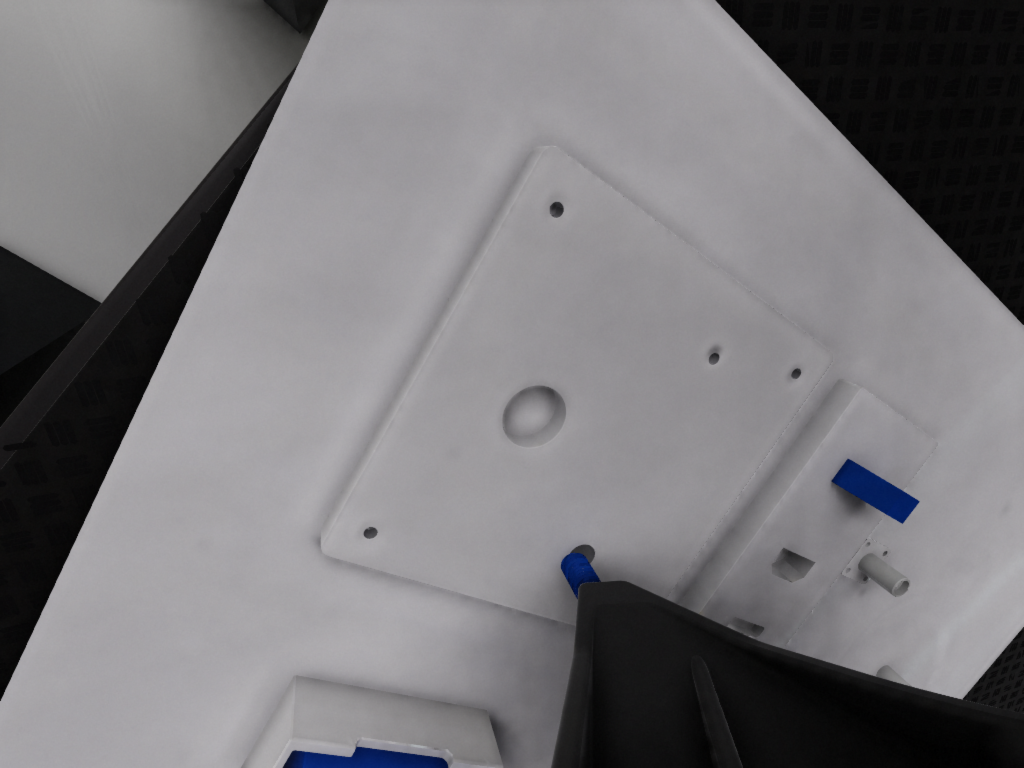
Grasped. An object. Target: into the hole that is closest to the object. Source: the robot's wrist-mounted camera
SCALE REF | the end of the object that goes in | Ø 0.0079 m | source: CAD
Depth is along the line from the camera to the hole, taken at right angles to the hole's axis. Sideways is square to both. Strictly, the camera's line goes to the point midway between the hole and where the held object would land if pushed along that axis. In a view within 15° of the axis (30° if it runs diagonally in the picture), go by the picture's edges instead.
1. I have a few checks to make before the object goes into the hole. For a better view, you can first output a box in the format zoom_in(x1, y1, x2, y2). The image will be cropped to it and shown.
zoom_in(500, 520, 600, 620)
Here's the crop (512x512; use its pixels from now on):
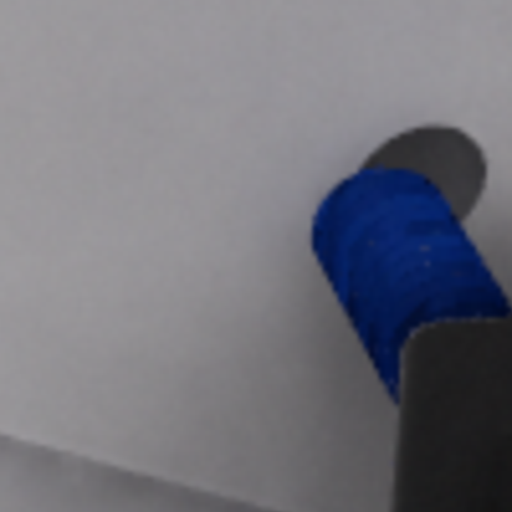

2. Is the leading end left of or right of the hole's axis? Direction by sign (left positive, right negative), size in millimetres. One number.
2.9

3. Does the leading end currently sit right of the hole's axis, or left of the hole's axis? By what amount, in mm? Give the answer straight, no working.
left, 2.9 mm

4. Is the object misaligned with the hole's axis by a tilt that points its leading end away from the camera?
yes

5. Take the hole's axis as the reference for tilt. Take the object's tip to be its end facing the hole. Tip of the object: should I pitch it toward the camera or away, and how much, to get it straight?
Toward, 8°
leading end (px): (378, 224)
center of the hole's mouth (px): (418, 190)
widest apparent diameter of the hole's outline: 147 px
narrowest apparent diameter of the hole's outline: 109 px
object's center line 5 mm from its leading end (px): (407, 275)
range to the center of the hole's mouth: 17.2 cm
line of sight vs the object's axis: 37°
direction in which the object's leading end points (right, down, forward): [-0.22, -0.25, 0.94]
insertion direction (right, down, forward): [-0.29, -0.35, 0.89]
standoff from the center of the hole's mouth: 1.6 mm
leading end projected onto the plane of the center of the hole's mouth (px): (367, 206)
